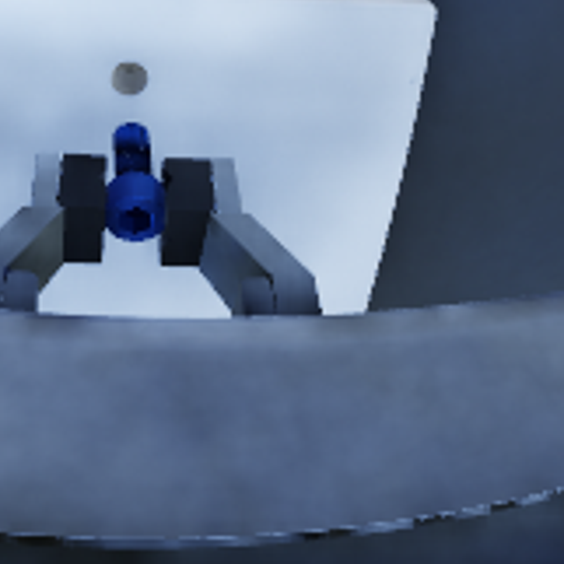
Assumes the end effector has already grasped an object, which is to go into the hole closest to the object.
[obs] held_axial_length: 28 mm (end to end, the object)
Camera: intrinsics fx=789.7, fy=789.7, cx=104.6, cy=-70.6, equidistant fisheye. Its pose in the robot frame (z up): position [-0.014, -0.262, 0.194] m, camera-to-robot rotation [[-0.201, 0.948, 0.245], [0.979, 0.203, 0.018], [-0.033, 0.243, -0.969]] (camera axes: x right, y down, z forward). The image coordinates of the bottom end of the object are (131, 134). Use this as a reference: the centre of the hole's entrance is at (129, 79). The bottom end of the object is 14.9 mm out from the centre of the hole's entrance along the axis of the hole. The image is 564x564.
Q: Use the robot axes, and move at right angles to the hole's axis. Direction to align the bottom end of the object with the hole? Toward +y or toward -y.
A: -y
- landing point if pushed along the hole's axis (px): (131, 105)
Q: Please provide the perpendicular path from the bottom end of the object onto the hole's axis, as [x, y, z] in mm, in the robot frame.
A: [-6.9, -2.0, 0.0]
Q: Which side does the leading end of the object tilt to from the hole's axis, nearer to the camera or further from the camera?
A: nearer
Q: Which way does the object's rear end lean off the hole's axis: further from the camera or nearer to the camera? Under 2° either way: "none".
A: further
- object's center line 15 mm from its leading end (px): (132, 178)
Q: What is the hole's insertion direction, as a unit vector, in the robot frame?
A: [0.00, 0.00, -1.00]
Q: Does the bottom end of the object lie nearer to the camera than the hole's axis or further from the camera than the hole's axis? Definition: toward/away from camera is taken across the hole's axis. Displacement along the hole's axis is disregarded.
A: further
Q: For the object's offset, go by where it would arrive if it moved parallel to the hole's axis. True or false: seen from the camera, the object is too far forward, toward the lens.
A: False
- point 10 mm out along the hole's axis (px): (129, 97)
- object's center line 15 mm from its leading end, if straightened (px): (130, 168)
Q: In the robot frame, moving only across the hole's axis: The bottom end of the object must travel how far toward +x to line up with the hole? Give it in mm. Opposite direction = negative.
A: -6.9
